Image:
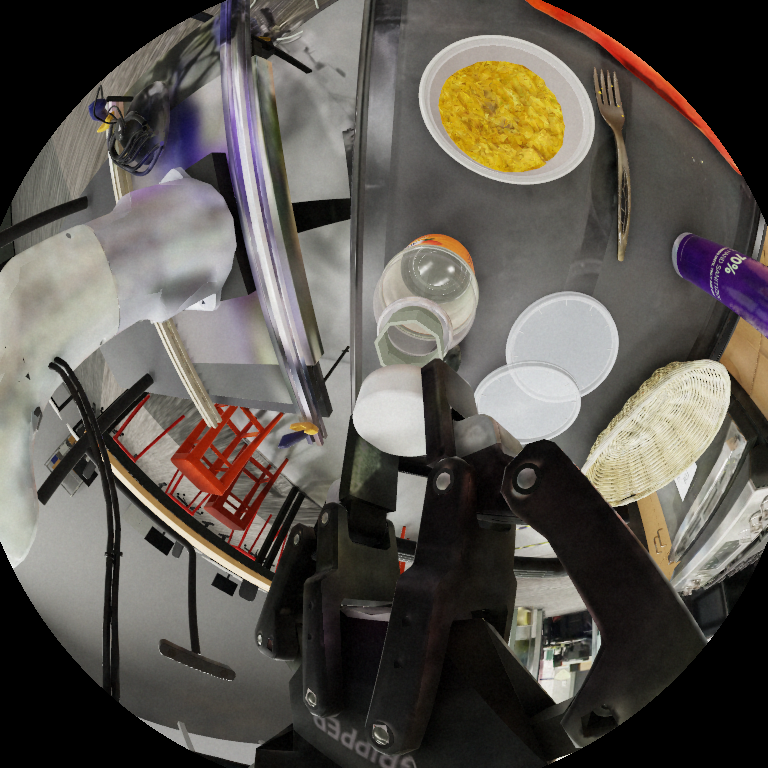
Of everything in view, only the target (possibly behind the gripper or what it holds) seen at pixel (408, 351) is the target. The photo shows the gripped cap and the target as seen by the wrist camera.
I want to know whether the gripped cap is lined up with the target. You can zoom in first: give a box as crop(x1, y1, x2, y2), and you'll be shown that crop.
crop(340, 260, 540, 460)
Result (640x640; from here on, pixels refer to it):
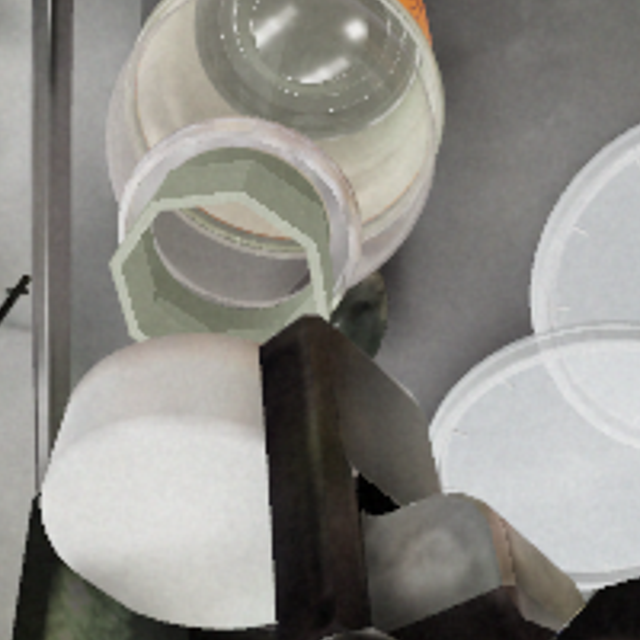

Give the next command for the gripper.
Swing the gripped cap's back end 4° left and 3° to the near side, pivoting on its leading end. Shift the gripped cap 4.8 mm left and 8.2 mm to the near side. Then guide it straight on.
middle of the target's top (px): [219, 292]
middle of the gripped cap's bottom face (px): [211, 450]
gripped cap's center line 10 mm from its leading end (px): [199, 514]
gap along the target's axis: 20.3 mm
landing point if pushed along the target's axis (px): [238, 353]
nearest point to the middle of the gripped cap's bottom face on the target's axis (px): [187, 383]
